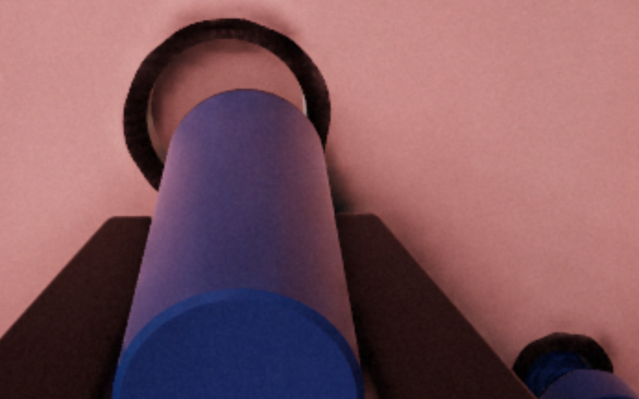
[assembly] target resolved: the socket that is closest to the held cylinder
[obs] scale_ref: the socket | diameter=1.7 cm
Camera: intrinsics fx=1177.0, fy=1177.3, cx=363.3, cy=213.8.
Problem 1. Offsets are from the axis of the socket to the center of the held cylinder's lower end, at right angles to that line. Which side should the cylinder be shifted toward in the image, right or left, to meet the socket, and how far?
Left, 2 mm

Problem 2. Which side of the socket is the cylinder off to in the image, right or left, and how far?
Right, 2 mm

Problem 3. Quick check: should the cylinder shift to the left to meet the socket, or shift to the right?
It should shift to the left.

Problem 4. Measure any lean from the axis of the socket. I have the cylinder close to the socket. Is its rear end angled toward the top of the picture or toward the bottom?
Bottom

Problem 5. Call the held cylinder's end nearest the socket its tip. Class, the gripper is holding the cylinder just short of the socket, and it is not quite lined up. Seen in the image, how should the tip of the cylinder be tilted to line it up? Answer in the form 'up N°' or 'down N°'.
down 7.0°

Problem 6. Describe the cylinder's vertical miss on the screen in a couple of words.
Too far down

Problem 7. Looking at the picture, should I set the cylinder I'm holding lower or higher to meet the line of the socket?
higher
